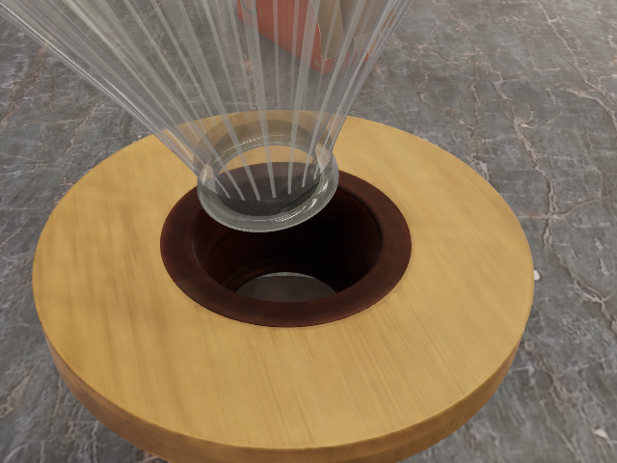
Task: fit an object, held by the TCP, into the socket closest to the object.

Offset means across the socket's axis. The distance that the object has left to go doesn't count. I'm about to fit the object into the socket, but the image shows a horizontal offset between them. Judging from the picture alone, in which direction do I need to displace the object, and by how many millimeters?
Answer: Right, 4.4 mm.
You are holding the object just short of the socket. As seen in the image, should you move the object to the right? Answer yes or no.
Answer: Yes
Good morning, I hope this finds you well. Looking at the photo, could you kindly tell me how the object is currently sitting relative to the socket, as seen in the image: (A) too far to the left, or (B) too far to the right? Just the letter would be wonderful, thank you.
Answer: A
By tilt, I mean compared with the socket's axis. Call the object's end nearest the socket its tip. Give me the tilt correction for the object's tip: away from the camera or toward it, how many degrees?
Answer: Toward the camera, 7°
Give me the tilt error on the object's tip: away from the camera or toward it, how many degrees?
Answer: Away from the camera, 7°
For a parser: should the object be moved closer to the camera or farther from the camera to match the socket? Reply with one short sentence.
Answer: It should be moved closer to the camera.
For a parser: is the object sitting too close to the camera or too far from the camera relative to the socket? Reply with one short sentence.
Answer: It is too far from the camera.
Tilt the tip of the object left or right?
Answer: Left
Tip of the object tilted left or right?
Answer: Right
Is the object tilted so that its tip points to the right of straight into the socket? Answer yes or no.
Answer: yes
